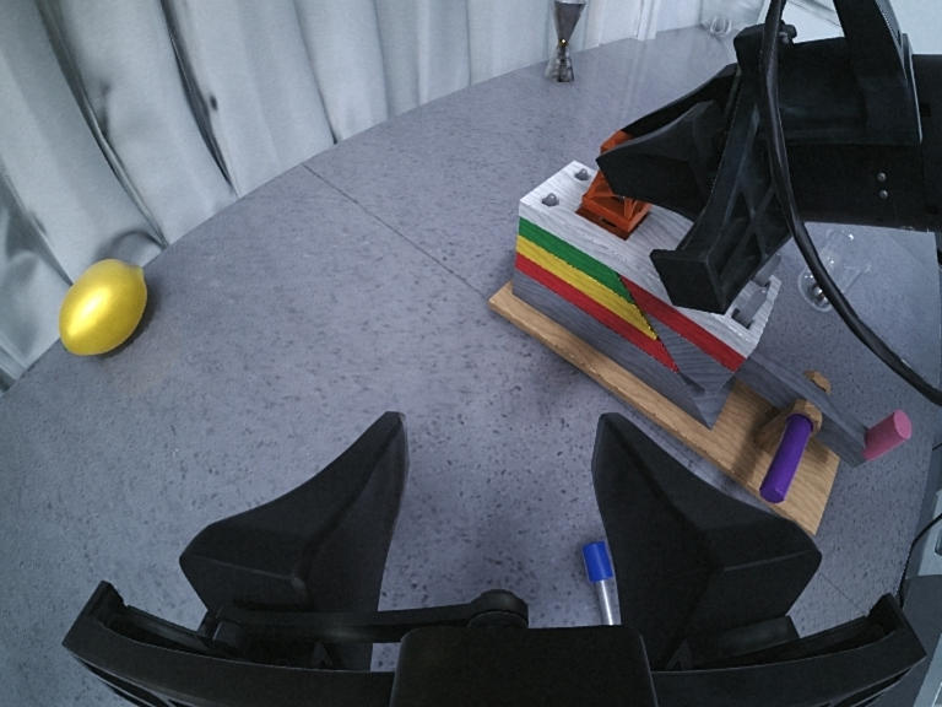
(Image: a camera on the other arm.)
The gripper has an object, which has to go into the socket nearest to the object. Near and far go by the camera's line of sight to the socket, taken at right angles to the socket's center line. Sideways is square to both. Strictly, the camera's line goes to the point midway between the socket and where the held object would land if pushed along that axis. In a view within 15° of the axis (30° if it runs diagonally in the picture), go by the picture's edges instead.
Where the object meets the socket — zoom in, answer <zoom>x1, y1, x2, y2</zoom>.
<zoom>550, 110, 690, 250</zoom>
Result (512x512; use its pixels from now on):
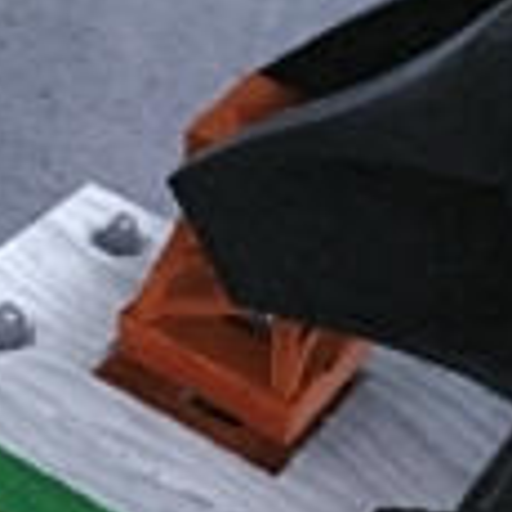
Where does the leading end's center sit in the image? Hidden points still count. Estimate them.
(254, 341)
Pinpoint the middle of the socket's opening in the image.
(229, 370)
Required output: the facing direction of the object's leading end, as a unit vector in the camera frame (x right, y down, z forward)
[0.19, 0.42, 0.89]
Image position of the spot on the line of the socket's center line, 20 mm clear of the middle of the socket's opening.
(259, 262)
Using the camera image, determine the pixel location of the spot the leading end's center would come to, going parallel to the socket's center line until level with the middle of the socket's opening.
(248, 361)
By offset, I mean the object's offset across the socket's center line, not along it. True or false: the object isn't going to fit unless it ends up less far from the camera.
True
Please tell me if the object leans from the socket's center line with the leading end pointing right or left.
Right
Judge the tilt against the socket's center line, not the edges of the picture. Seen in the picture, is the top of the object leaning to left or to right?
left
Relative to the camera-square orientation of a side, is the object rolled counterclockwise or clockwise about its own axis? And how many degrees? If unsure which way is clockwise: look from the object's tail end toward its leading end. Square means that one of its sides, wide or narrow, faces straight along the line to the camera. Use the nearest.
Clockwise, 28°
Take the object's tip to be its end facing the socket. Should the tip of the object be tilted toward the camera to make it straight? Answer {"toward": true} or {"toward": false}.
{"toward": true}
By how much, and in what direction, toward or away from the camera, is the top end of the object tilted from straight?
10° toward the camera
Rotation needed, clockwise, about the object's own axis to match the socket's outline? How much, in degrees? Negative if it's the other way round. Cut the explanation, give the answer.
-3
